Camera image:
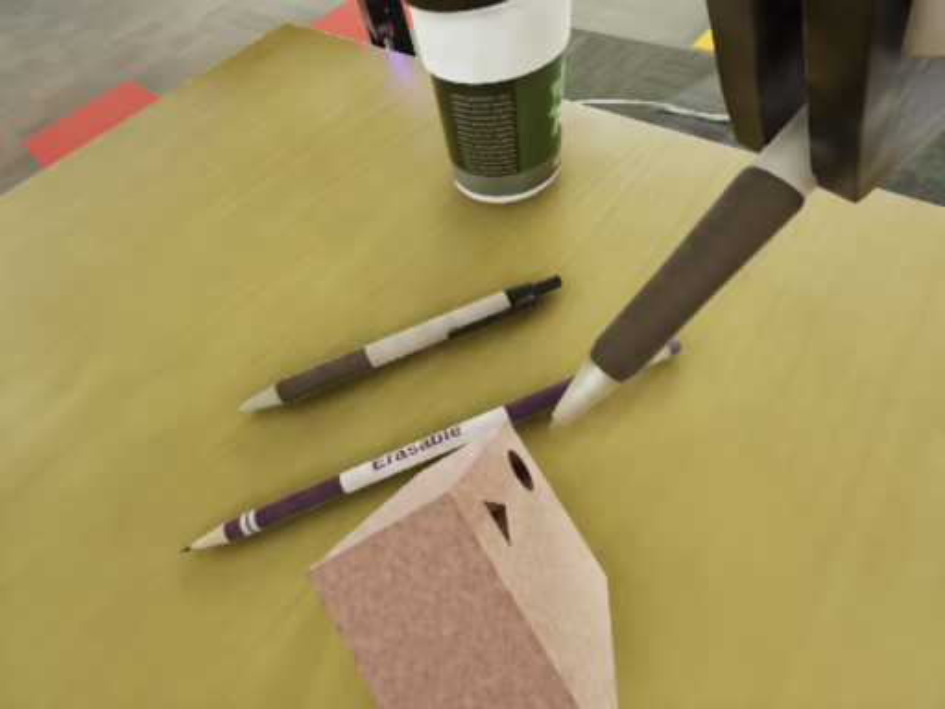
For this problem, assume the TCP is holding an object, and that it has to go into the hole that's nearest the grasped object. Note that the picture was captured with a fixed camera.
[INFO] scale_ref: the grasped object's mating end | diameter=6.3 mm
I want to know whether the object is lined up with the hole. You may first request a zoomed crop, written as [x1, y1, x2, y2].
[500, 290, 720, 510]
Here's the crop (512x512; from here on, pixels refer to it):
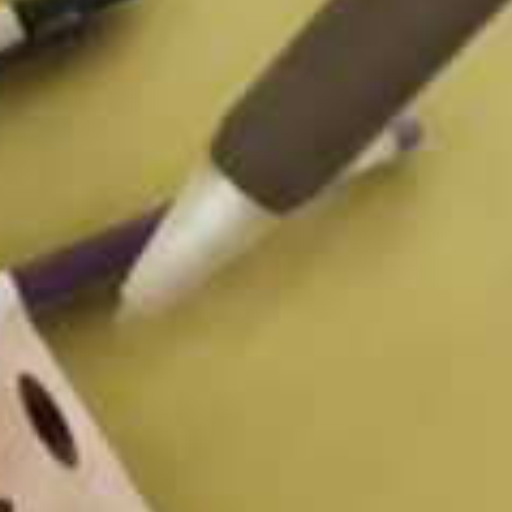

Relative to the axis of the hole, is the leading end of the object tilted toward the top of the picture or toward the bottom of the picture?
Down

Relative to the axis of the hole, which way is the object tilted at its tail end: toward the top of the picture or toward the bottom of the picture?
Up

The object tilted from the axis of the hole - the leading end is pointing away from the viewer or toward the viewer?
Away

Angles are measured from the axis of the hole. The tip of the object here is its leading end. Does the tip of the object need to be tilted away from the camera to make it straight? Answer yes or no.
no

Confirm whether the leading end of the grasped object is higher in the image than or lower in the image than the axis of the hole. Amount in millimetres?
Higher, 4.2 mm

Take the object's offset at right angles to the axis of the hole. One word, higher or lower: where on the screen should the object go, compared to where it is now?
lower

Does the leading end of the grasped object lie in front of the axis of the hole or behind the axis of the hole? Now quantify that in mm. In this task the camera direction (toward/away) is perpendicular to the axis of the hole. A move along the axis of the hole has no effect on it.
Behind, 4.3 mm
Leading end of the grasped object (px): (117,324)
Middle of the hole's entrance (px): (48,419)
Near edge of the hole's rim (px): (34,429)
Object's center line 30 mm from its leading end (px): (345,71)
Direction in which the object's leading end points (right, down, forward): [-0.50, 0.73, 0.46]
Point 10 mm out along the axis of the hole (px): (145,365)

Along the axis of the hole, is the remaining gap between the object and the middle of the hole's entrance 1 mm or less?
No
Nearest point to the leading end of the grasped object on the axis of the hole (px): (134,372)
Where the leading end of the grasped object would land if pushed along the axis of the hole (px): (36,370)
